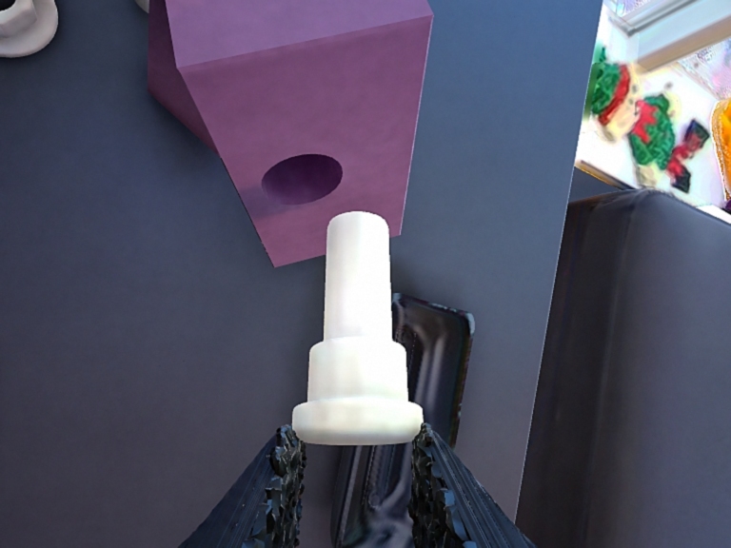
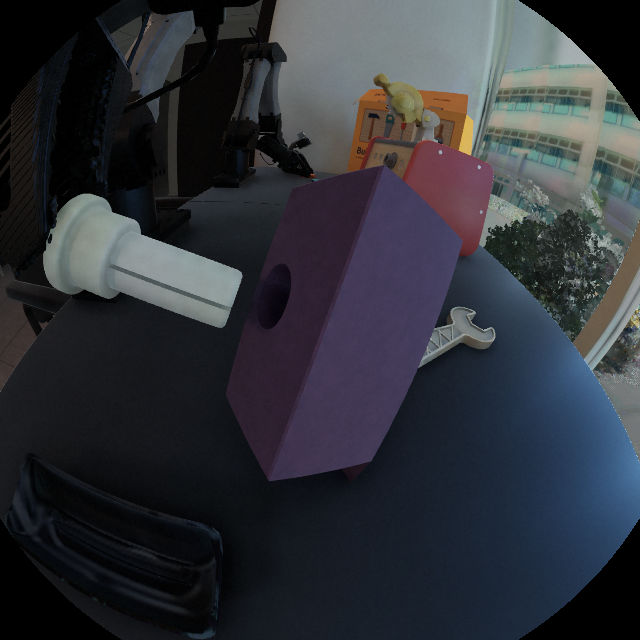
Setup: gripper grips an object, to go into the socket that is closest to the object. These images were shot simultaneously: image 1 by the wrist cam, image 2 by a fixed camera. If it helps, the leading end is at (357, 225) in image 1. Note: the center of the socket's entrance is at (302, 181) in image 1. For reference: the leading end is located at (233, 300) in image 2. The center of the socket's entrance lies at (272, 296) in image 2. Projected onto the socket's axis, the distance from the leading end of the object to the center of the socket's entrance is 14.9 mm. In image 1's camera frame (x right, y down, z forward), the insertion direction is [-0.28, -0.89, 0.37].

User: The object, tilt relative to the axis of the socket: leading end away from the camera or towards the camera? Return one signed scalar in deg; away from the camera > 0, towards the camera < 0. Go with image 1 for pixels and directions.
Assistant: 4
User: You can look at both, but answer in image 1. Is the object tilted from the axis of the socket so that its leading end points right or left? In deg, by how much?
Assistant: Right, 15 deg
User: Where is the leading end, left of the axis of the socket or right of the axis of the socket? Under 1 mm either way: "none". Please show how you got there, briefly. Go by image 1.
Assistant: Leading end at (357, 225), socket at (302, 181)
Gap along the axis ≈ 14.9 mm
Pushed straight in, it lands at (342, 177)
Its miss has a component of 39.2 px right
Scale that way ≈ 3.87 px/mm
Offset = 39.2 / 3.87 = 10.1 mm
Final answer: Right
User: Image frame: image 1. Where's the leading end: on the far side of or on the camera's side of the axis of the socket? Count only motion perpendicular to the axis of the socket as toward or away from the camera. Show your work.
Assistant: Image 1: leading end at (357, 225), socket at (302, 181)
Image 2: leading end at (233, 300), socket at (272, 296)
Let g be the gap along the axis, d the offset away from image 1's camera, and s the offset to the right in image 1
s ≈ 10.1 mm
In image 1 it looks 13.9 mm out along the axis: 0.82 g + 0.57 d - 0.03 s = 13.9
In image 2 it looks 3.8 mm across the axis (down is positive): 1.0 d + 0.04 s = 3.8
Solving: g = 15.0 mm, d = 3.4 mm
Final answer: Far side
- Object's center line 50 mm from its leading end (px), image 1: (357, 437)
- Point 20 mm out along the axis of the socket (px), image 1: (321, 249)
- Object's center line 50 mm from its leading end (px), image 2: (73, 241)
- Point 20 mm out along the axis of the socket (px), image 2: (211, 278)
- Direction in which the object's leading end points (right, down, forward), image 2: [0.88, 0.32, 0.36]
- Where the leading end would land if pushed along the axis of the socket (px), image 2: (283, 313)
